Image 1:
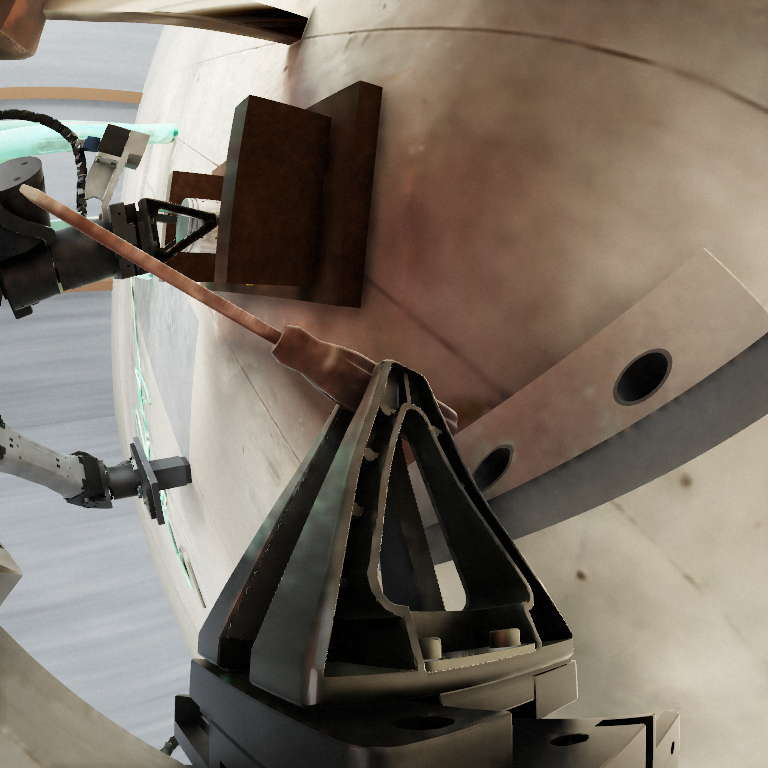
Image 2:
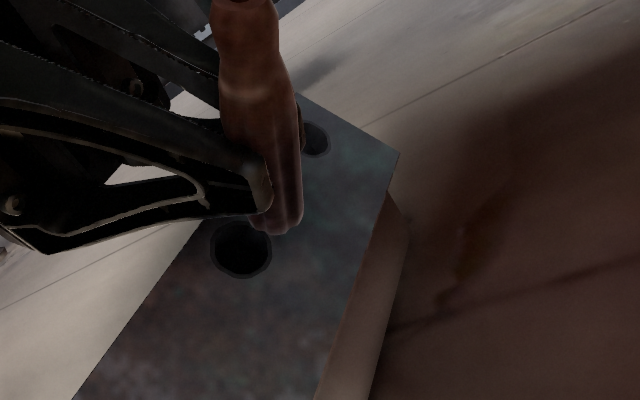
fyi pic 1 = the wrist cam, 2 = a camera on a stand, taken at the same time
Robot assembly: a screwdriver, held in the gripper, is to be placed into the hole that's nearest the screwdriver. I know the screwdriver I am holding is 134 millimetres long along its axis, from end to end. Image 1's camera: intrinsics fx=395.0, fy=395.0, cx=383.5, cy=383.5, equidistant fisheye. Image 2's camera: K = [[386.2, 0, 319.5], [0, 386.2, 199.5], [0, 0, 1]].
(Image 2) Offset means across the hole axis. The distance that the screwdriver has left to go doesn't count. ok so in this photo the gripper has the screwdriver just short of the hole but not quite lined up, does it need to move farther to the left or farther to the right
farther to the left
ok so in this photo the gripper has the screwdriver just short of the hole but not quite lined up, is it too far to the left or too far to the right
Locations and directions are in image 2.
too far to the right
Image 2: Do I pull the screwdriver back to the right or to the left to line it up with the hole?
left
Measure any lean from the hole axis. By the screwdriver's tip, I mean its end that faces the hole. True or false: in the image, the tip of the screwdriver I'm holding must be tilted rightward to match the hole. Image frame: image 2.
False
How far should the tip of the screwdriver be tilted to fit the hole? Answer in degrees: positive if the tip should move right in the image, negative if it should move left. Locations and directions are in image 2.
-20°
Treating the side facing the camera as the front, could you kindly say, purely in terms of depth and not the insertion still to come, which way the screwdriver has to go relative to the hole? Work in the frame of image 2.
Toward the front
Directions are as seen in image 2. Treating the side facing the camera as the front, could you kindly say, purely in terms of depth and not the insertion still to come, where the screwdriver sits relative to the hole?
Behind it
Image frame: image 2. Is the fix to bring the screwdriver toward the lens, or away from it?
Toward the lens, 4.5 mm.
